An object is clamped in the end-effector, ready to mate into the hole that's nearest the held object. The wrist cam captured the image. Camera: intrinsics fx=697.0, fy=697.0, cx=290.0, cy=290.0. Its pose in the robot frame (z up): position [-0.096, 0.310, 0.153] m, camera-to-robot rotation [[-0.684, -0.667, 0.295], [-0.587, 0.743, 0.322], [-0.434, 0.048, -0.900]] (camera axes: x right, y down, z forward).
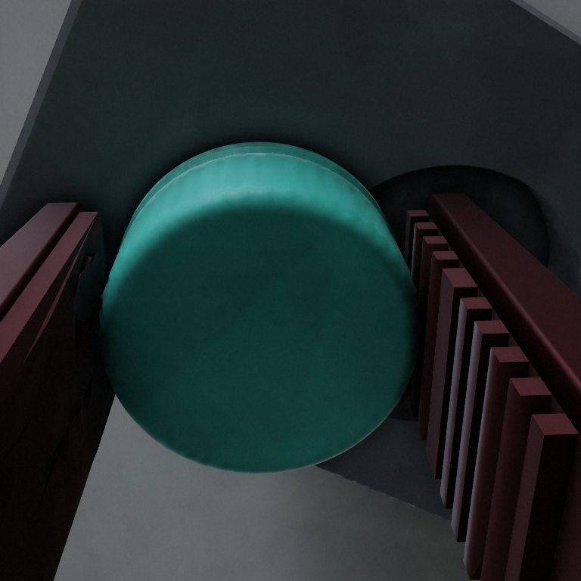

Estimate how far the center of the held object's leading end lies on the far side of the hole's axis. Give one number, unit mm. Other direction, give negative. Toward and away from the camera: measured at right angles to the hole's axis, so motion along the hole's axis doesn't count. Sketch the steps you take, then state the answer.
Leading end at (259, 279), hole at (438, 304)
Gap along the axis ≈ 0.8 mm
Pushed straight in, it lands at (259, 277)
Its miss has a component of 74.3 px towards the camera
Scale that way ≈ 7.29 px/mm
Offset = 74.3 / 7.29 = 10.2 mm
So: -10.2

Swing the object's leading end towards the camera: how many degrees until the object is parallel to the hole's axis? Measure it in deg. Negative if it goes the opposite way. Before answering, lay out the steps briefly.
Leading end at (259, 279)
10 mm back along its center line: (261, 316)
If it were straight, that would be at (260, 318)
The difference has a component of 0.9 px towards the camera
At about 8.38 px/mm, that's 0.9 / 8.38 = 0.1 mm
Its rear end leans asin(0.1 / 10) = 1° that way, so its leading end points away from the camera
So: 1

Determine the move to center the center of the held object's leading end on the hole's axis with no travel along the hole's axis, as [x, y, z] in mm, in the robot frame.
[-16.7, -9.7, -11.8]

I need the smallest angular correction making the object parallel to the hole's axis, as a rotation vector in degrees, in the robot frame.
[-1, 0, -1]

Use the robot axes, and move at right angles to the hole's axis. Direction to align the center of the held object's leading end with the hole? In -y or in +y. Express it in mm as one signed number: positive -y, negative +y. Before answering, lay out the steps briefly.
Move right ≈ 20.2 mm, along [-0.50, -0.79, -0.35]
Move away from the camera ≈ 10.2 mm, along [-0.64, 0.61, -0.46]
y: 20.2 × -0.79 + 10.2 × 0.61 = -9.7 mm
So: 9.7

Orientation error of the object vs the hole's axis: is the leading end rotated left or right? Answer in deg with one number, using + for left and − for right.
1
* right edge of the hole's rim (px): (579, 265)
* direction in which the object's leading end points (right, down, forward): [-0.05, -0.41, 0.91]
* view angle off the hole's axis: 30°
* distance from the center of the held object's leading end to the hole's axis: 22.6 mm
